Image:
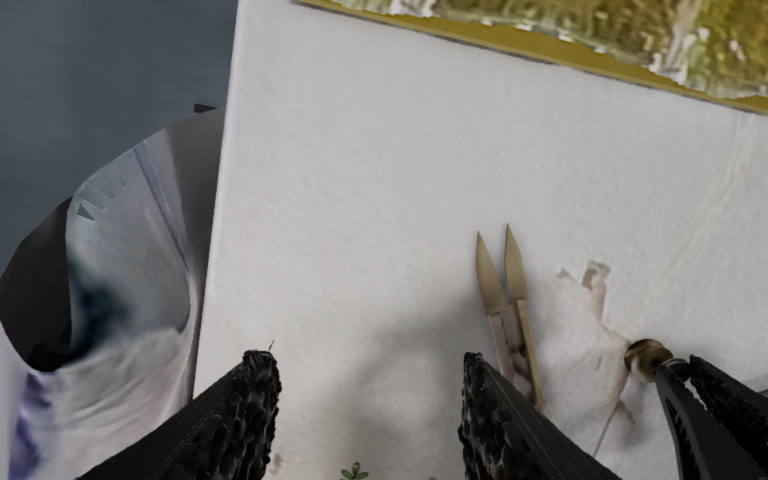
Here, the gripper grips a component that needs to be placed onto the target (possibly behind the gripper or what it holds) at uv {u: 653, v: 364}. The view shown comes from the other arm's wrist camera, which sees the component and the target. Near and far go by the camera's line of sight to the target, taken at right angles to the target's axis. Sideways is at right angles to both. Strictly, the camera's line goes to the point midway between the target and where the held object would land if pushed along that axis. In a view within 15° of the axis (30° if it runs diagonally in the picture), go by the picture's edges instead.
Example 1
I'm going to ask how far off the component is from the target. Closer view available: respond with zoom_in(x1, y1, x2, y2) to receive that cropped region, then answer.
zoom_in(610, 300, 750, 440)
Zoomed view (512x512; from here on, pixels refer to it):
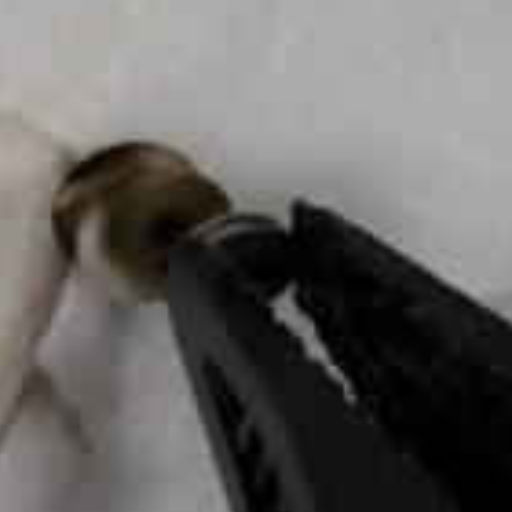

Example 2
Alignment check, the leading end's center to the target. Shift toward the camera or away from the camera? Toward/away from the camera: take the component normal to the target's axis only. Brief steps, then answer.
Leading end at [227, 253], target at [157, 237]
Gap along the axis ≈ 4.5 mm
Pushed straight on, it lands at [209, 236]
Its miss has a component of 31.9 px away from the camera
Scale that way ≈ 5.56 px/mm
Offset = 31.9 / 5.56 = 5.7 mm
Answer: Toward

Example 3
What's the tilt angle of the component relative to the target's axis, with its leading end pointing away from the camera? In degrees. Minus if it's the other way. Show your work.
Leading end at [227, 253]
10 mm back along its center line: [271, 302]
If it were straight, that would be at [270, 293]
The difference has a component of 8.7 px away from the camera
At about 5.78 px/mm, that's 8.7 / 5.78 = 1.5 mm
Its back end leans asin(1.5 / 10) = 9° that way, so its leading end points toward the camera
Answer: -9

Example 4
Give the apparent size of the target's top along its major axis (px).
162 px

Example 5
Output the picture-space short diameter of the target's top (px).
127 px

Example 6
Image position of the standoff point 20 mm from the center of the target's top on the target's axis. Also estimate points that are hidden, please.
[239, 317]

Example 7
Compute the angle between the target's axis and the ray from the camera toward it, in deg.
44 deg

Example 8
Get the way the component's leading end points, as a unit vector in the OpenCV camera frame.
[-0.05, -0.45, 0.89]
